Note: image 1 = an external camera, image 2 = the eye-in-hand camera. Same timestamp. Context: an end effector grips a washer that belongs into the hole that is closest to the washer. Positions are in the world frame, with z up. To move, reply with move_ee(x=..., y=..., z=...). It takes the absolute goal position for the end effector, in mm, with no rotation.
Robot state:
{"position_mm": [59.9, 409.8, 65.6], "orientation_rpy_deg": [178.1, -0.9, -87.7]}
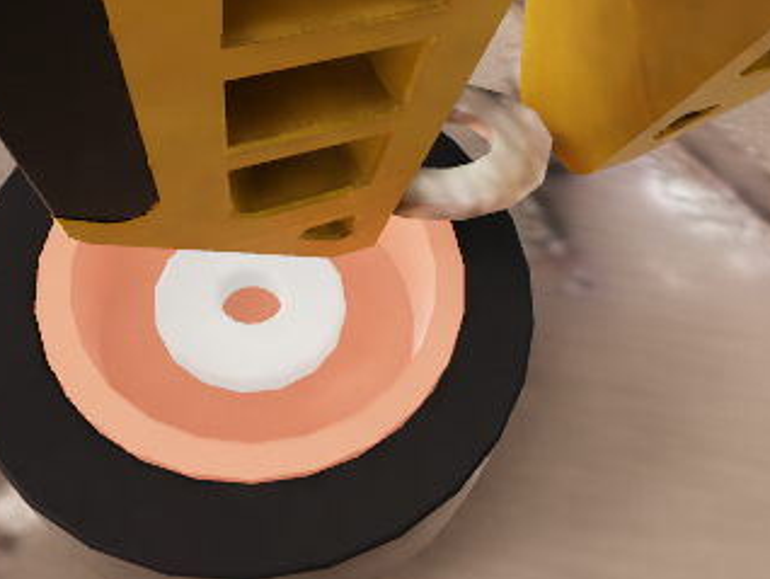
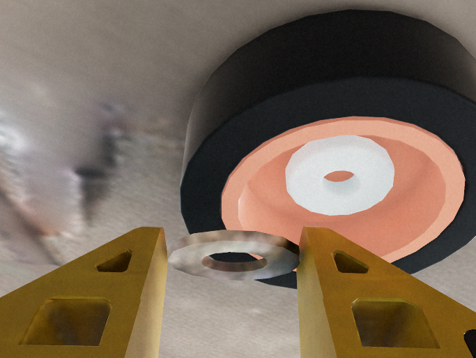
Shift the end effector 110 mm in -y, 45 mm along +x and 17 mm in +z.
move_ee(x=104.9, y=299.8, z=82.6)

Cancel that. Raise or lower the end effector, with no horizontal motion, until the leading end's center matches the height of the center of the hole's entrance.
move_ee(x=59.9, y=409.8, z=53.9)
